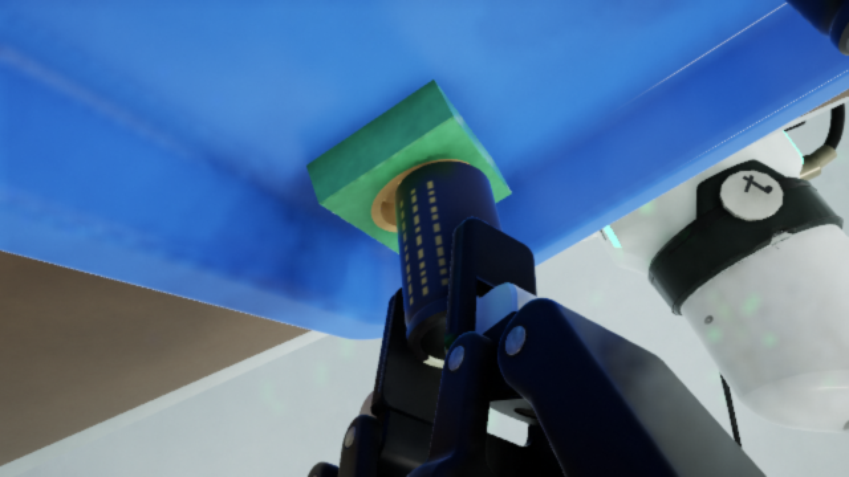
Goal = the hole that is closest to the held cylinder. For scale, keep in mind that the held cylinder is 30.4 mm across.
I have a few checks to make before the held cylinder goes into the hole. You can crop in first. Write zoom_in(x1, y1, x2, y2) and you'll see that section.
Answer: zoom_in(310, 60, 540, 290)
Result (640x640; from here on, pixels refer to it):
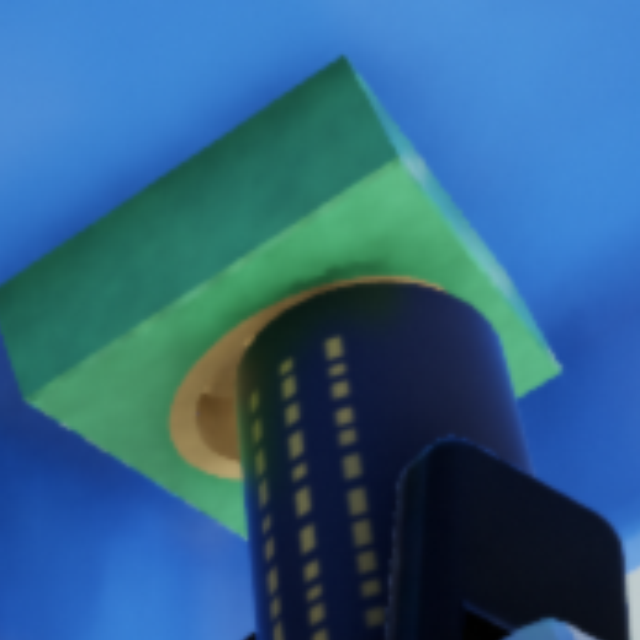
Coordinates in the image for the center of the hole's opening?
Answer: (321, 385)
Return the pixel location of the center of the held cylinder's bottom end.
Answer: (369, 377)
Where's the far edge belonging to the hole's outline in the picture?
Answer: (351, 444)
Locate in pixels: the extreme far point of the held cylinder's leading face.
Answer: (400, 460)
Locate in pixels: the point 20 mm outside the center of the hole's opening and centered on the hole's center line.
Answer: (383, 521)
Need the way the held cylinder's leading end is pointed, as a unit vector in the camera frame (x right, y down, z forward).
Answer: [-0.10, -0.76, 0.64]
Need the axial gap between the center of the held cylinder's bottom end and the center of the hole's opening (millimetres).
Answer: 6.7
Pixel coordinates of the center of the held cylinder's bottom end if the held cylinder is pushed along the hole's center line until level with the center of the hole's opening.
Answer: (347, 332)
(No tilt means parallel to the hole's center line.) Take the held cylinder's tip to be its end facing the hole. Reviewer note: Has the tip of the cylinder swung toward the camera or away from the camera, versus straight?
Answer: The tip has swung 13.2° away from the camera.
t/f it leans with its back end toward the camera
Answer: true
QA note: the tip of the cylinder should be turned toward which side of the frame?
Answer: Left
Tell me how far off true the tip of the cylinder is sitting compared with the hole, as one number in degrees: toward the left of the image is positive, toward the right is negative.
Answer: -11.4°
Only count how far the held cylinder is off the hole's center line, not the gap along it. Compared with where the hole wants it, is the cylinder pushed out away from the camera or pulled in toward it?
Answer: Pulled in
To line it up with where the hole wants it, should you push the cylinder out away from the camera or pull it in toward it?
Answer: Push out
